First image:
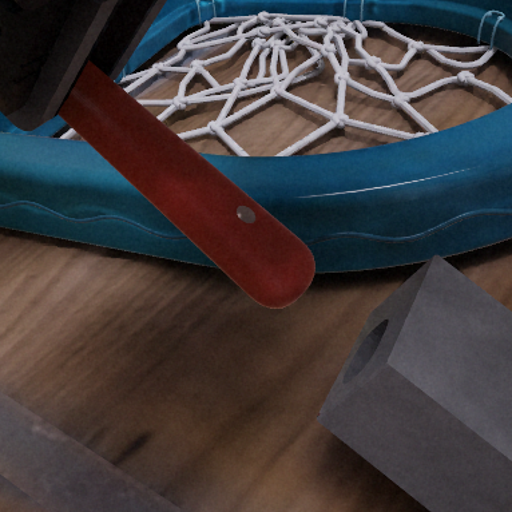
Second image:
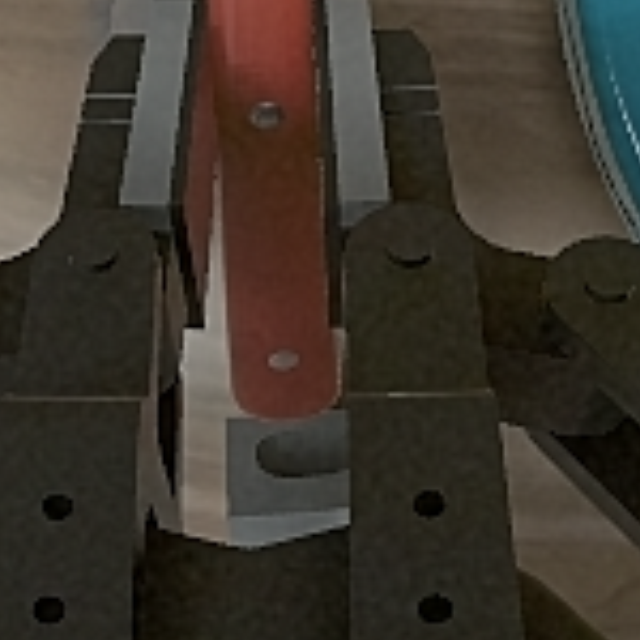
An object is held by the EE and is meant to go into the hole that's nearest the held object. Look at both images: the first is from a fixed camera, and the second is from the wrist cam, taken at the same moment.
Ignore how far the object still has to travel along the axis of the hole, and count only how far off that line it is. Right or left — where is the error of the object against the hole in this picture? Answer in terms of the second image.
Left

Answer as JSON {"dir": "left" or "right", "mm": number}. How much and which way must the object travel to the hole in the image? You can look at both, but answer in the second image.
{"dir": "right", "mm": 2.7}

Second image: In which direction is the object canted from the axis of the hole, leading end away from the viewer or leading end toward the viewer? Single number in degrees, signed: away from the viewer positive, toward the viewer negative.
5

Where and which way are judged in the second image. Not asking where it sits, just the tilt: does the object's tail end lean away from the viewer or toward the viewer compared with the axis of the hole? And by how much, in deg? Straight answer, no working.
5° toward

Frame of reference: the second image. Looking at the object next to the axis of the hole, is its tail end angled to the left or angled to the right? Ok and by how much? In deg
1° right

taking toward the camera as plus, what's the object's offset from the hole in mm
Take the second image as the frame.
+4.3 mm
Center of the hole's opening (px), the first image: (365, 350)
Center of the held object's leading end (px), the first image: (303, 292)
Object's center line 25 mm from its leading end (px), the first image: (210, 207)
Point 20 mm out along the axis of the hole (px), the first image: (288, 289)
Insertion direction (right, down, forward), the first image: [0.78, 0.62, -0.06]
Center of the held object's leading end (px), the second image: (287, 407)
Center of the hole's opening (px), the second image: (308, 452)
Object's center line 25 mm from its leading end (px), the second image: (280, 309)
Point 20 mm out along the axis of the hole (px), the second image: (301, 378)
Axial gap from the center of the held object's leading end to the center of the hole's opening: 17.6 mm
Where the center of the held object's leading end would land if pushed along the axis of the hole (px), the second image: (294, 472)
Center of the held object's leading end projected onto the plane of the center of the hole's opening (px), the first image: (374, 348)

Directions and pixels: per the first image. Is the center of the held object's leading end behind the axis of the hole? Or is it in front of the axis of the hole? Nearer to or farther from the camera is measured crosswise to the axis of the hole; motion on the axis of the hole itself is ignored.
In front

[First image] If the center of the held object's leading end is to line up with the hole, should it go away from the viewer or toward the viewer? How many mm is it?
4.9 mm away
